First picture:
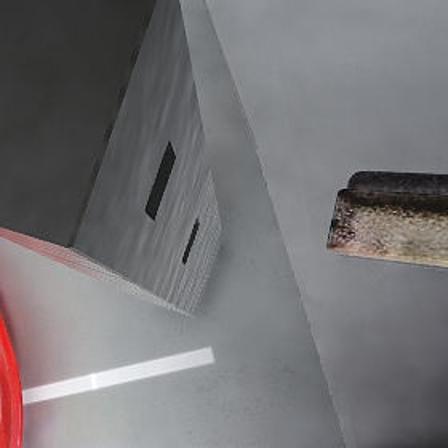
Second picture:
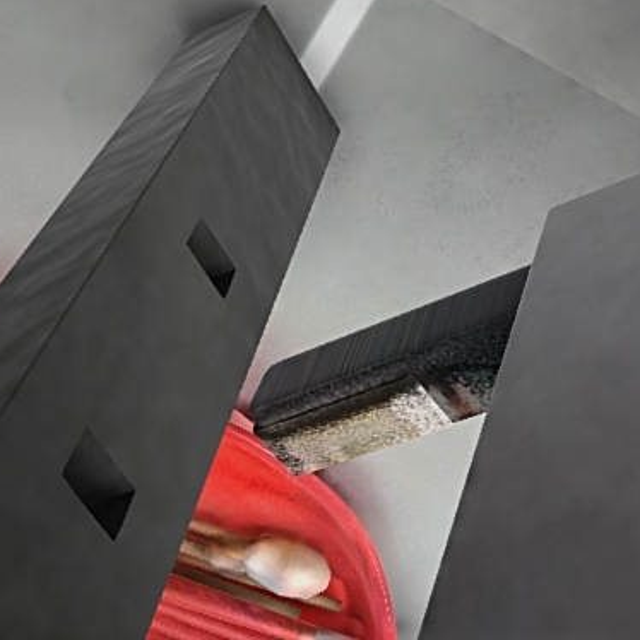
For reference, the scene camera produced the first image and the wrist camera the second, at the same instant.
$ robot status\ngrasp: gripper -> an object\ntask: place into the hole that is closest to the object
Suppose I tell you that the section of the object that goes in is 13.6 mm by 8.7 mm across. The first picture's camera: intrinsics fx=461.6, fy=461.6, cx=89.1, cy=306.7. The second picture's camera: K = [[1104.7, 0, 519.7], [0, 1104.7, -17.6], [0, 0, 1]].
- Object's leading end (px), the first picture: (333, 216)
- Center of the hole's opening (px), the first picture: (160, 182)
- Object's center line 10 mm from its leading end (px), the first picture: (401, 222)
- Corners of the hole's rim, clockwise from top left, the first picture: (169, 138), (176, 157), (153, 223), (144, 210)
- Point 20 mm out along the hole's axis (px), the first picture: (262, 207)
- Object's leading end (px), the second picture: (275, 426)
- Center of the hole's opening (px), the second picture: (100, 483)
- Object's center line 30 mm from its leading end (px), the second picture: (443, 366)
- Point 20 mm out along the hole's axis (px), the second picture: (212, 444)
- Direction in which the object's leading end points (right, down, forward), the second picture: [-0.83, 0.42, 0.37]
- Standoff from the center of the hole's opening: 0.032 m
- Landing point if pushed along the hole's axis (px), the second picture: (91, 490)
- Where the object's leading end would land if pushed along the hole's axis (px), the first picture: (160, 175)
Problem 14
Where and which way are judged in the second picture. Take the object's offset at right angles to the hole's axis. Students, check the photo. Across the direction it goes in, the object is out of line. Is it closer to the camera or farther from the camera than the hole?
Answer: Closer
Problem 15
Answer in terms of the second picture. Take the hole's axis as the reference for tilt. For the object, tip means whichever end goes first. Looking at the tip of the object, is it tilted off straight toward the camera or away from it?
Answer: Away
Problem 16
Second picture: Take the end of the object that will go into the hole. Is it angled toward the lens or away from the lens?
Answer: Away from the lens
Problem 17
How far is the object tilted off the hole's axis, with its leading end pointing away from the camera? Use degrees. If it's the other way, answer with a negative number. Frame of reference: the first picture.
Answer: 7
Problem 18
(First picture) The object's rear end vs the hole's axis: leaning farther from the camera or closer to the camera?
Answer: Closer
